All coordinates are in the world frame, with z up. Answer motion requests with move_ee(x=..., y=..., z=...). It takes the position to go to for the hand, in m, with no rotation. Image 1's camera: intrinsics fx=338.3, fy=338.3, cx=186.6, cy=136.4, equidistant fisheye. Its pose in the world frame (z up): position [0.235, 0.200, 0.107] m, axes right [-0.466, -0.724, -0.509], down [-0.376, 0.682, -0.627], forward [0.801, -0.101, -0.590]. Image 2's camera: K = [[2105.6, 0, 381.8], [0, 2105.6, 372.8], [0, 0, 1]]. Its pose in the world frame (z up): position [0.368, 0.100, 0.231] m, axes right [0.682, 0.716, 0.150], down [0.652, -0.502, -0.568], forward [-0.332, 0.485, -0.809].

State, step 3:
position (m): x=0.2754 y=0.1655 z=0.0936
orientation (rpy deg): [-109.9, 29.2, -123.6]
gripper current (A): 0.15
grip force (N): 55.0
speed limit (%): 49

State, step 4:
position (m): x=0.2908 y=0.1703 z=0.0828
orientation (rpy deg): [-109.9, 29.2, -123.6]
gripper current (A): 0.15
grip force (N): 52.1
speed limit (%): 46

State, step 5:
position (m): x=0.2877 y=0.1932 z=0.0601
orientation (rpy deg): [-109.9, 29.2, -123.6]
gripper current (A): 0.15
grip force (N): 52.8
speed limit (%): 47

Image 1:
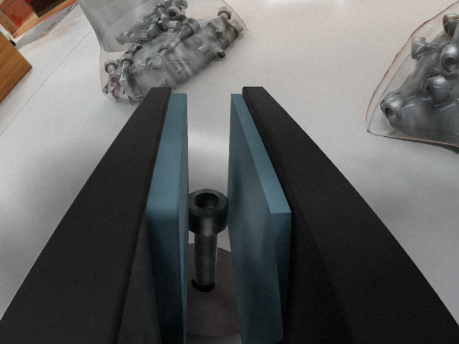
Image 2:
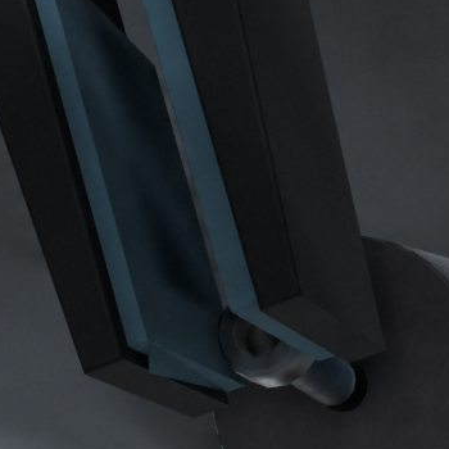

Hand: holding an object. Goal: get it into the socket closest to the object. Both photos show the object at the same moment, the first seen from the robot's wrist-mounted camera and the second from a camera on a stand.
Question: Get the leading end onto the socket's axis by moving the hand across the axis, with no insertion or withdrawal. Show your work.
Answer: Now at x=0.2877 y=0.1932 z=0.0601
Move by x=0.0002 y=0.0000 z=0.0000
x: 0.2877 + 0.0002 = 0.2879
y: 0.1932 + 0.0000 = 0.1932
z: 0.0601 + 0.0000 = 0.0601
Answer: move_ee(x=0.2879, y=0.1932, z=0.0601)
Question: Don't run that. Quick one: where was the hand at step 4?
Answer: x=0.2908 y=0.1703 z=0.0828
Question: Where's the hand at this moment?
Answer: x=0.2877 y=0.1932 z=0.0601
